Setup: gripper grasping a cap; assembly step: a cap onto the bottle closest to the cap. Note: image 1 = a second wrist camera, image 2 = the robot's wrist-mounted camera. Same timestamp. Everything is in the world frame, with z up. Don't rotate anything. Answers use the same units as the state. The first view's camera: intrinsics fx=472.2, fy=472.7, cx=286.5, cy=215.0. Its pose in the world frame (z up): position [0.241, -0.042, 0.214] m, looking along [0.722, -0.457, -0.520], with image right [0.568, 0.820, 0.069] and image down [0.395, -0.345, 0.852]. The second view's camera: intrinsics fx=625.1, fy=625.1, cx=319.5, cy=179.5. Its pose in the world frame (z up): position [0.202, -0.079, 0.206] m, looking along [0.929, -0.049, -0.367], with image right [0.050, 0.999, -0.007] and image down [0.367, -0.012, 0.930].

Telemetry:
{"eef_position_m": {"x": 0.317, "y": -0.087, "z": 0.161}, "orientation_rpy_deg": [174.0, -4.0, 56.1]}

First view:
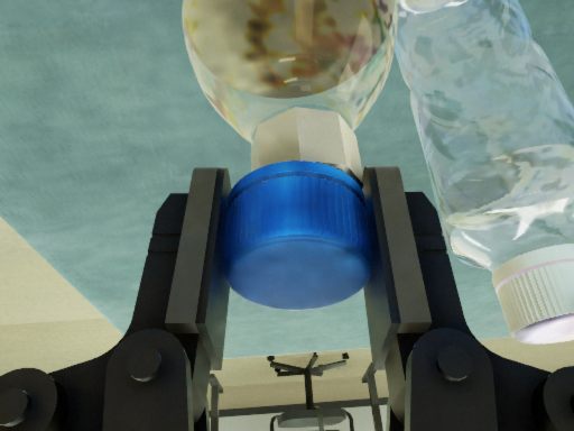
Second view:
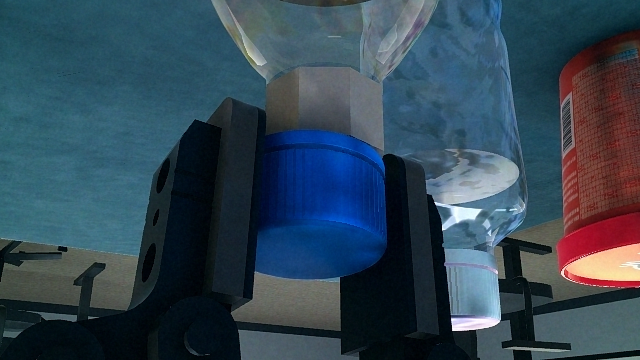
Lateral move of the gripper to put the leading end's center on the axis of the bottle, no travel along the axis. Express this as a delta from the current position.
{"x": 0.001, "y": 0.003, "z": 0.000}

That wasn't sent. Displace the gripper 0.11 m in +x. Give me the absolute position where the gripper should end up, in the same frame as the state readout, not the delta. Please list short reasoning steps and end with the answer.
Now at {"x": 0.317, "y": -0.087, "z": 0.161}
Move by {"x": 0.110, "y": 0.000, "z": 0.000}
x: 0.317 + 0.110 = 0.427
y: -0.087 + 0.000 = -0.087
z: 0.161 + 0.000 = 0.161
Answer: {"x": 0.427, "y": -0.087, "z": 0.161}
